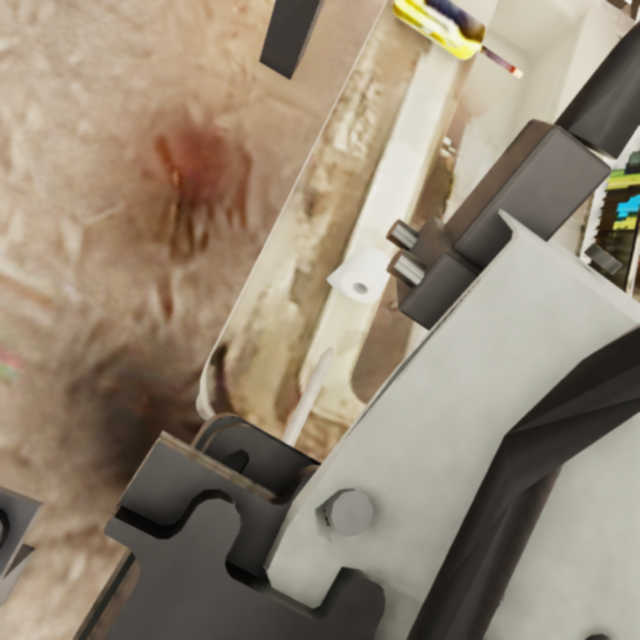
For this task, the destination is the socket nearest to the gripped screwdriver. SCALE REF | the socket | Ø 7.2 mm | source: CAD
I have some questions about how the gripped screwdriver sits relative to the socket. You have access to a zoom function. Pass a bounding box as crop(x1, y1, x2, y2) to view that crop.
crop(240, 240, 420, 420)
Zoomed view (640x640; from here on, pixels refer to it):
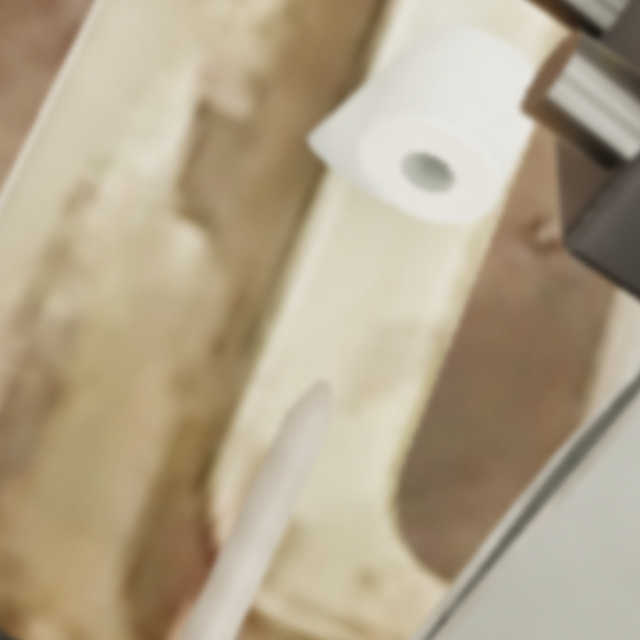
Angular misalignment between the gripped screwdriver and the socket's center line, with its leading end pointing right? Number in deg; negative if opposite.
-1
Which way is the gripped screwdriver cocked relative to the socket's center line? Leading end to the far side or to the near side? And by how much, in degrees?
1 degree to the near side
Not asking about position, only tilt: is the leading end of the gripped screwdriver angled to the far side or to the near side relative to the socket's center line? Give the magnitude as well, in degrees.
1 degree to the near side
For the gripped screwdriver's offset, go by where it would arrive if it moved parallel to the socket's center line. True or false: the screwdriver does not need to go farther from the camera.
True
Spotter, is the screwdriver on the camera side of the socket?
No
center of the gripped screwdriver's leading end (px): (326, 381)
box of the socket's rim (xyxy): [400, 152, 454, 193]
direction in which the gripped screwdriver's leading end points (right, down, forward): [0.38, -0.76, 0.53]
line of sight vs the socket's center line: 52 degrees
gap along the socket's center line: 31.4 mm
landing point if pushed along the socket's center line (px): (421, 189)
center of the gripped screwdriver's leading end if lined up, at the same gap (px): (332, 366)
